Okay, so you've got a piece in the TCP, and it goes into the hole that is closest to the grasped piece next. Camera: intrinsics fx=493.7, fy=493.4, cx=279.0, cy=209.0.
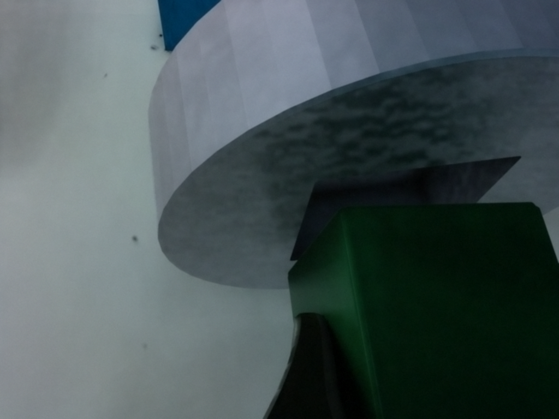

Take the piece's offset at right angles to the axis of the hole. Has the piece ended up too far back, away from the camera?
No
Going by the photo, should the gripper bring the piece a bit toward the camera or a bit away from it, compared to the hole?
A bit away from the camera, 5 mm.
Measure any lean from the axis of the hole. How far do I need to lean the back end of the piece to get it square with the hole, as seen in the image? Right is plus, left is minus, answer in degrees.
5°
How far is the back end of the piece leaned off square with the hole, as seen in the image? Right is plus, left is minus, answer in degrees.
-5°
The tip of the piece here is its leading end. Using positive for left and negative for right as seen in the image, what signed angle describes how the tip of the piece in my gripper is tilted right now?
-5°
